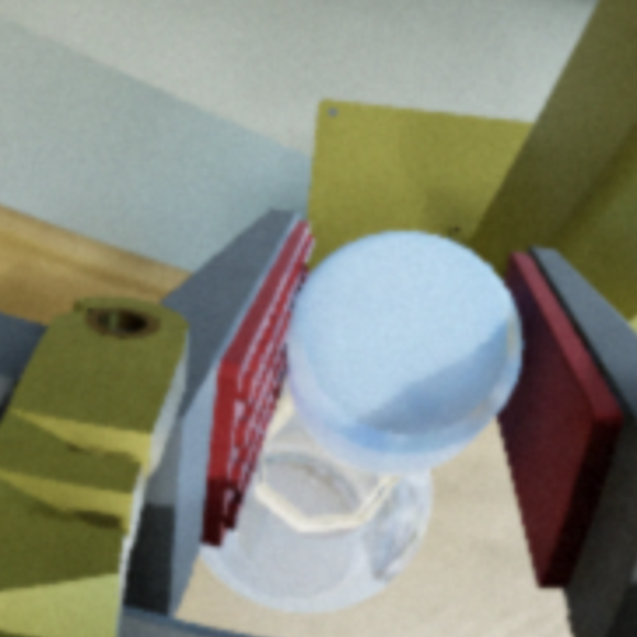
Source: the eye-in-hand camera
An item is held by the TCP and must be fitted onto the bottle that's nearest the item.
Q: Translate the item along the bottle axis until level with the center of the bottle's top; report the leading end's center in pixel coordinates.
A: x=376, y=400
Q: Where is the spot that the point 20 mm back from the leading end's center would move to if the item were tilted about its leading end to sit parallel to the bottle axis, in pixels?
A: x=418, y=337
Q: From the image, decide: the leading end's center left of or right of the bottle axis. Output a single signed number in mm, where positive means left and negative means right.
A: -8
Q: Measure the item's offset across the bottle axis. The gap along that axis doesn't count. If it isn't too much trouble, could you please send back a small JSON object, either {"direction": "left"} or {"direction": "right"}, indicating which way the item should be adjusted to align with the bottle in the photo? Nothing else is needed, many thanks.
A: {"direction": "left"}
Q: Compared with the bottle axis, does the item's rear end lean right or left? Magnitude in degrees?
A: Left, 5 degrees
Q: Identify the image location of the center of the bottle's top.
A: x=327, y=452
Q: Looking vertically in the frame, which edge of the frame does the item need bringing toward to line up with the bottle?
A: The bottom edge
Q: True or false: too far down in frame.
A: False
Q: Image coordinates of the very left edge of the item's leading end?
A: x=289, y=375
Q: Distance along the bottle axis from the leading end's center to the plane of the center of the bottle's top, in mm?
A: Unclear from nearly end-on: probably 8 to 23 mm. A look from the side would settle it.
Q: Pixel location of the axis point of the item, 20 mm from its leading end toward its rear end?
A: x=405, y=339
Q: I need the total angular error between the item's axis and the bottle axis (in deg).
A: 5 degrees
